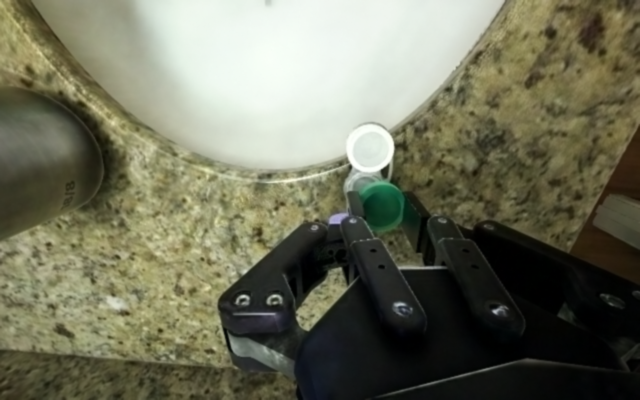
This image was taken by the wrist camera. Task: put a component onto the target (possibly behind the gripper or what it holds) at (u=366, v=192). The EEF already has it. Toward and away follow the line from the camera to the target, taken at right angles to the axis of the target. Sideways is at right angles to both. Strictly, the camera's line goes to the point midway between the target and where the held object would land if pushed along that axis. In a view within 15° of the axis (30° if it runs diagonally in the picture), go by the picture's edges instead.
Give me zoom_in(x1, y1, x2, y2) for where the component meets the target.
zoom_in(330, 150, 440, 260)
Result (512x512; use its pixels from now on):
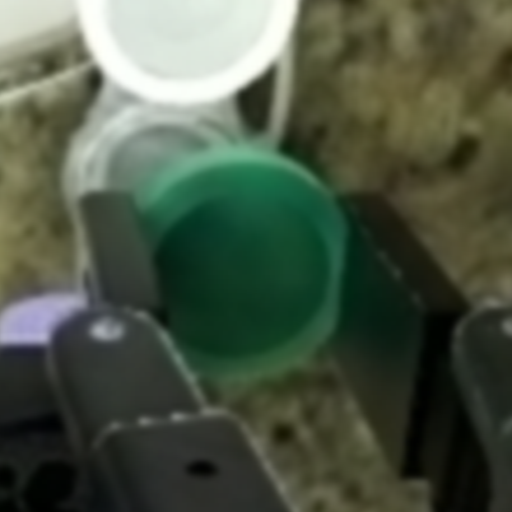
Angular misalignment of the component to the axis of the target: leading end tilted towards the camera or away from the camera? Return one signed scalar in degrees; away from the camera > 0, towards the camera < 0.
2
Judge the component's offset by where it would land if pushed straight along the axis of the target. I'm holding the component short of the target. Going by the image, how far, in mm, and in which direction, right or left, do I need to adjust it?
4.9 mm, left
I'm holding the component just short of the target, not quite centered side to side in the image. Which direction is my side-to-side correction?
Leftward.
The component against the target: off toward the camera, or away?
away
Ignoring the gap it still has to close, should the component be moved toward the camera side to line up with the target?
Yes
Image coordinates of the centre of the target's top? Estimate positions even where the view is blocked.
[168, 196]
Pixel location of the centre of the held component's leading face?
[226, 251]
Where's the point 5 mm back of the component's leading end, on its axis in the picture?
[233, 265]
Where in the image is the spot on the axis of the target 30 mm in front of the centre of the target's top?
[198, 282]
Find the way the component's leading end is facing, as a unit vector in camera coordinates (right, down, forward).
[0.03, -0.35, 0.94]
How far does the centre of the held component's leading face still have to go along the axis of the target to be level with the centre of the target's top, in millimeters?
19.4 mm
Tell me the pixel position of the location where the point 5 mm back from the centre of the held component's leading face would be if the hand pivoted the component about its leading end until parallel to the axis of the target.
[233, 267]
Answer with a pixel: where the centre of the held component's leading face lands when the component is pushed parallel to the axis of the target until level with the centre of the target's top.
[204, 199]
